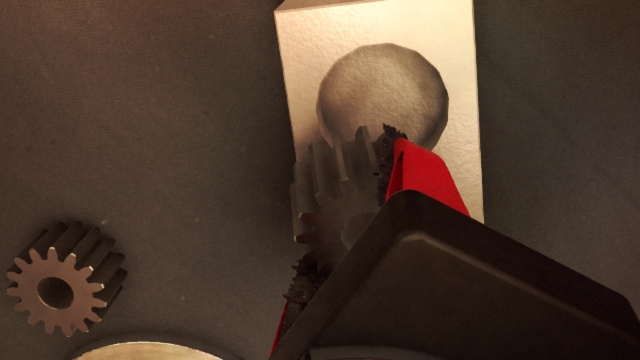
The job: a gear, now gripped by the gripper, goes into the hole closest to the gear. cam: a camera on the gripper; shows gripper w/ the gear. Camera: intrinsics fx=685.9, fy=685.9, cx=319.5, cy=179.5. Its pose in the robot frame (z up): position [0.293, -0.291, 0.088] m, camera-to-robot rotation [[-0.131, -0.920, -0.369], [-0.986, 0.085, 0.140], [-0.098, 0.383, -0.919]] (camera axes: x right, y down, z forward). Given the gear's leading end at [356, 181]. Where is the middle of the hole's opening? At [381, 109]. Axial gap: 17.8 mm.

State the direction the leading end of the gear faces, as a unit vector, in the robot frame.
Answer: [0.26, 0.15, -0.95]
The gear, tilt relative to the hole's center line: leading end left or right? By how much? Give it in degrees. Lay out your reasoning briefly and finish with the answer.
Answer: Leading end at [356, 181]
20 mm back along its center line: [364, 221]
If it were straight, that would be at [352, 207]
The difference has a component of 13.5 px right
At about 3.4 px/mm, that's 13.5 / 3.4 = 4.0 mm
Its tail end leans asin(4.0 / 20) = 12° that way, so its leading end points left
So: Left, 12 deg
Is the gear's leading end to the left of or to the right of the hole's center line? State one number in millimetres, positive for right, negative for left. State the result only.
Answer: -6.1
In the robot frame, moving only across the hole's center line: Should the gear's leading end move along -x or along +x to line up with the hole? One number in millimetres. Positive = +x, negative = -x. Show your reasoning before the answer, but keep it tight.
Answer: Move right ≈ 6.1 mm, along [-0.19, -0.98, 0.00]
Move to the far side ≈ -19.3 mm, along [-0.98, 0.19, 0.00]
x: 6.1 × -0.19 + -19.3 × -0.98 = 17.8 mm
So: 17.8
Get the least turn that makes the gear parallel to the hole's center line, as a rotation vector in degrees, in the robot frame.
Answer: [-9, 15, 0]
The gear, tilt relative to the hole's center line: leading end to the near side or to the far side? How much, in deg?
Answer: Near side, 13 deg
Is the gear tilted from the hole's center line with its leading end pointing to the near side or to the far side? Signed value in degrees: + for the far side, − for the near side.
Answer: -13
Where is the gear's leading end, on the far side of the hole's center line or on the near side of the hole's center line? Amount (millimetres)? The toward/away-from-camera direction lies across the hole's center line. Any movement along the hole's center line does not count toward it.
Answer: Far side, 19.3 mm
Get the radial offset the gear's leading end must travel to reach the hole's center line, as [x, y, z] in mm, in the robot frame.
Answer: [17.7, -9.7, 0.0]
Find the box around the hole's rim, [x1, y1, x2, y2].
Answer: [316, 42, 448, 170]
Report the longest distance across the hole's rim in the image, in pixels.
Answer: 133 px
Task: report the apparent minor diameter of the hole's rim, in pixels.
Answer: 127 px
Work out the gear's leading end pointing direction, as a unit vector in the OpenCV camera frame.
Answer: [-0.09, -0.59, 0.80]
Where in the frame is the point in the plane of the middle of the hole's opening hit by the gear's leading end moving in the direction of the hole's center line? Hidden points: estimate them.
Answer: [358, 161]
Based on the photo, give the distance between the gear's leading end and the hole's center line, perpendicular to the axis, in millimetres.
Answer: 20.2 mm
